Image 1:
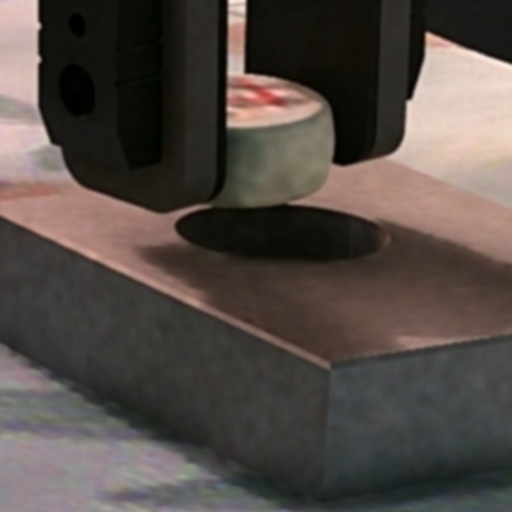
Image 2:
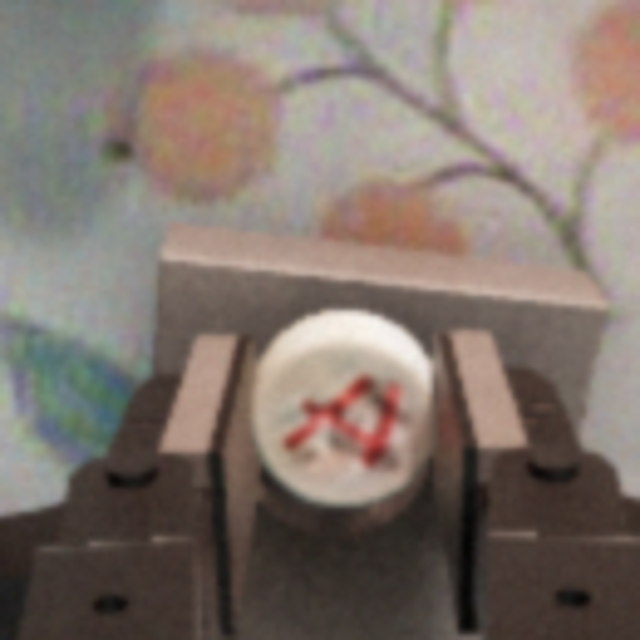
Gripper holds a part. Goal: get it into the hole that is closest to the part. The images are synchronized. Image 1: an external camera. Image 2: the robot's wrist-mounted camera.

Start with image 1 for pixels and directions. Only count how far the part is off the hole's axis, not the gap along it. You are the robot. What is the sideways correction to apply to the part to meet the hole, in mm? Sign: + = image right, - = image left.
+6.7 mm

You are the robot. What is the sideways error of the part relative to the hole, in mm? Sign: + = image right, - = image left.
-6.7 mm

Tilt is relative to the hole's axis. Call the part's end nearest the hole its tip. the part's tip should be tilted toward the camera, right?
yes

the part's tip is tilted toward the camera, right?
no

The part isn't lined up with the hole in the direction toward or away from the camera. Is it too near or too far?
Too far
